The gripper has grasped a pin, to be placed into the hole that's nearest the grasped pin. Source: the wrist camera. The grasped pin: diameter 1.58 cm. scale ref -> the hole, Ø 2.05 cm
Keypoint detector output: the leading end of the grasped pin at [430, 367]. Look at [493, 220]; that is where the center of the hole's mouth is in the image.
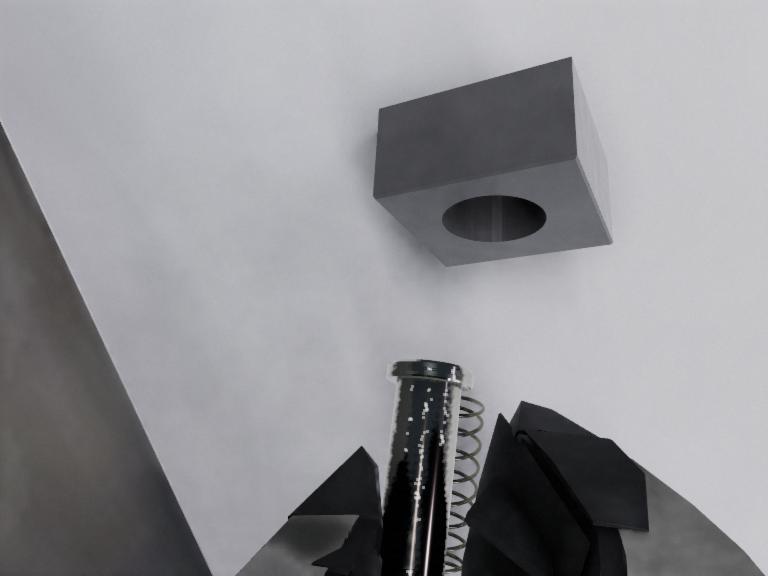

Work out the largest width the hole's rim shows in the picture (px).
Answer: 104
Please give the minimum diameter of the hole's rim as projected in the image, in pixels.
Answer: 47
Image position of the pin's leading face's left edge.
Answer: [388, 363]
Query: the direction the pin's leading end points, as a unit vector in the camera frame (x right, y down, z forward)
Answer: [0.13, -0.95, 0.29]
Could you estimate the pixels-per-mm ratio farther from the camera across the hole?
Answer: 2.3
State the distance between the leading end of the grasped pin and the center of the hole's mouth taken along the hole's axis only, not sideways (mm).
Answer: 30.5
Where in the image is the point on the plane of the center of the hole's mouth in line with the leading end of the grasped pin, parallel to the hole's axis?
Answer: [435, 218]
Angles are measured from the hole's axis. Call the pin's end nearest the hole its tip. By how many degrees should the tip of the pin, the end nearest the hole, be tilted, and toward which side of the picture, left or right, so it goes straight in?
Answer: 4.3° to the left
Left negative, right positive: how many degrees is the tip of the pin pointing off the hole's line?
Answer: 4.3°
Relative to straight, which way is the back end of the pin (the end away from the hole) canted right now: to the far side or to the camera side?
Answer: Far side
